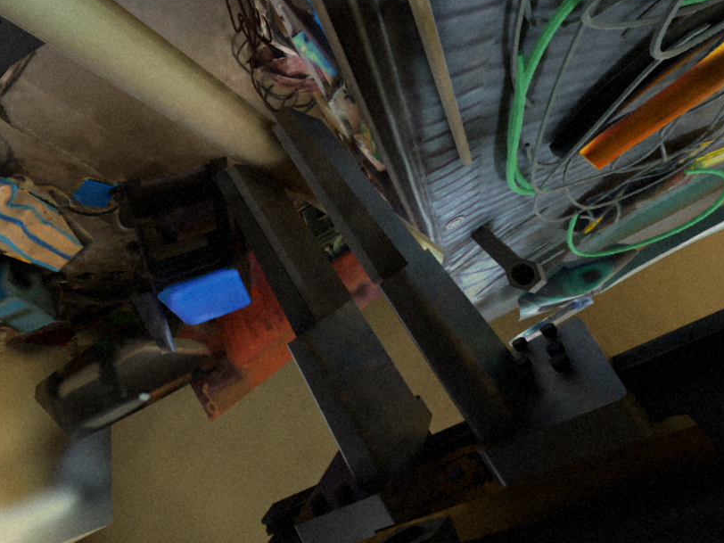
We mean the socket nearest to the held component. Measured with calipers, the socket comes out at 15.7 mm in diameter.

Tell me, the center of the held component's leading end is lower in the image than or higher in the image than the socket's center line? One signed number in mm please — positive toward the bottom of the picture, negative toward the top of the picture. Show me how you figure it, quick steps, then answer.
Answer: Leading end at (429, 258), socket at (522, 274)
Gap along the axis ≈ 135.1 mm
Pushed straight in, it lands at (503, 279)
Its miss has a component of 4.0 px toward the bottom of the picture
Scale that way ≈ 1.35 px/mm
Offset = 4.0 / 1.35 = 3.0 mm
Answer: +3.0
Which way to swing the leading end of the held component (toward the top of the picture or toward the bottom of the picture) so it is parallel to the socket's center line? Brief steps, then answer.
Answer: Leading end at (429, 258)
50 mm back along its center line: (369, 217)
If it were straight, that would be at (373, 242)
The difference has a component of 26.6 px toward the top of the picture
At about 2.56 px/mm, that's 26.6 / 2.56 = 10.4 mm
Its rear end leans asin(10.4 / 50) = 12° that way, so its leading end points toward the bottom of the picture
Answer: up
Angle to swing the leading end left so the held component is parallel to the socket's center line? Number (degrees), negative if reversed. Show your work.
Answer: Leading end at (429, 258)
50 mm back along its center line: (369, 217)
If it were straight, that would be at (373, 242)
The difference has a component of 5.4 px left
At about 2.24 px/mm, that's 5.4 / 2.24 = 2.4 mm
Its rear end leans asin(2.4 / 50) = 3° that way, so its leading end points right
Answer: +3
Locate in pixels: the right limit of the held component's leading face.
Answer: (444, 256)
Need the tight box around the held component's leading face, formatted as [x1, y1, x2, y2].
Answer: [415, 243, 444, 273]
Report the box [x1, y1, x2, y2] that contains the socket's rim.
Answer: [510, 263, 534, 285]
